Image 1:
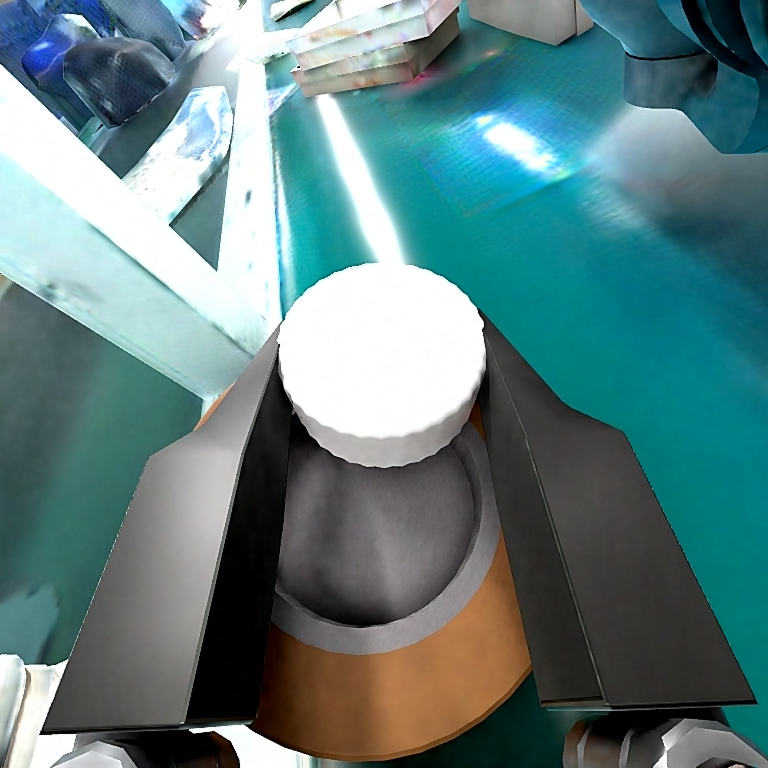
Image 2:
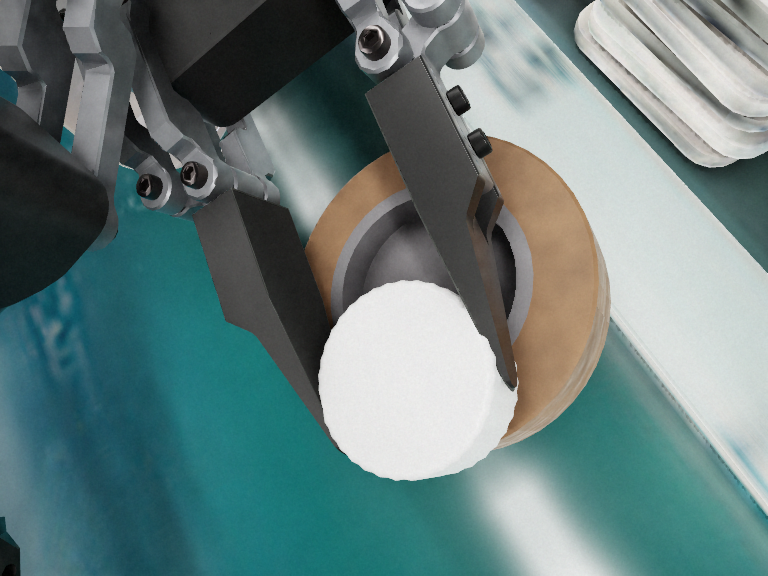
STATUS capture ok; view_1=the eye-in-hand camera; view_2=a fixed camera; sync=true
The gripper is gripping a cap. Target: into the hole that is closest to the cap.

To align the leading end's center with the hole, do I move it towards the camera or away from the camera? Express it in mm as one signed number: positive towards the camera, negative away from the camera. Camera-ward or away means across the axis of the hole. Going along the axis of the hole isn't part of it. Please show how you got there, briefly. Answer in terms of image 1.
Image 1: leading end at (384, 380), hole at (363, 490)
Image 2: leading end at (430, 381), hole at (421, 284)
Let g be the gap along the axis, d the offset away from image 1's camera, and s the offset to the right in image 1
s ≈ 7.0 mm
In image 1 it looks 19.3 mm out along the axis: 0.27 g + 0.95 d - 0.17 s = 19.3
In image 2 it looks -11.3 mm out along the axis: 0.48 g - 0.75 d + 0.45 s = -11.3
Solving: g = 2.5 mm, d = 20.9 mm
=> 20.9

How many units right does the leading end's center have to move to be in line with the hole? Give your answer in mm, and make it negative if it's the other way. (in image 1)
-7.0

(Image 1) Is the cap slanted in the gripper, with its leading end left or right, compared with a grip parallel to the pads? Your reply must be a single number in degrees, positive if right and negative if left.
0
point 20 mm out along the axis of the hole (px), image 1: (351, 452)
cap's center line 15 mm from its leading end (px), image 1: (381, 336)
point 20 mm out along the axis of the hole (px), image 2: (377, 260)
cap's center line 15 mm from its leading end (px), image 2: (396, 375)
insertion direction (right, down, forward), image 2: [0.49, 0.23, 0.84]
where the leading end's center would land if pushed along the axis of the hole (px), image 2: (435, 382)
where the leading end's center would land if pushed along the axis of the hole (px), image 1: (384, 386)
